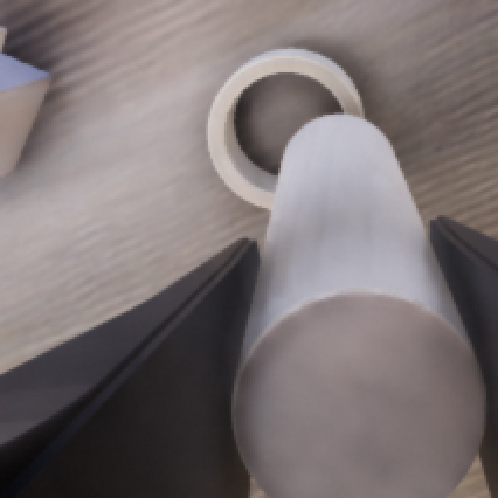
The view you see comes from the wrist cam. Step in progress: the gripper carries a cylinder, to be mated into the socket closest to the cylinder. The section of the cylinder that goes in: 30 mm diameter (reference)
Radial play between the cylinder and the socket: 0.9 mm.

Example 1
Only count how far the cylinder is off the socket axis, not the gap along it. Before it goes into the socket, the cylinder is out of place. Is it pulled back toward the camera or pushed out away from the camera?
Pushed out
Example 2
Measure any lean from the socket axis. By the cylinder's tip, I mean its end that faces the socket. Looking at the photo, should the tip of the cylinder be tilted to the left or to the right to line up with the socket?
To the right.
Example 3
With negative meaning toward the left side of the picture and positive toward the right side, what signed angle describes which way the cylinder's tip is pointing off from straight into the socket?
-2°
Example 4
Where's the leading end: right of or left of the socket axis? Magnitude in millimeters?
15.2 mm right
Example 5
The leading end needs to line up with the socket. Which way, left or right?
Left
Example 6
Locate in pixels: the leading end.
(339, 171)
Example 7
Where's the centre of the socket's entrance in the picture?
(285, 134)
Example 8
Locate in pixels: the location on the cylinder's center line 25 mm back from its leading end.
(341, 206)
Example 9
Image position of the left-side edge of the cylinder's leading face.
(281, 162)
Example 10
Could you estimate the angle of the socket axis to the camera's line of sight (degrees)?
15
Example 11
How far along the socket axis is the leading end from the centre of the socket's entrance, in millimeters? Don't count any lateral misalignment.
Unclear from nearly end-on: about 2 to 20 mm. A look from the side would settle it.
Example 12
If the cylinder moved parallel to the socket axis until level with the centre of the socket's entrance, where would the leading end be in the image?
(339, 166)
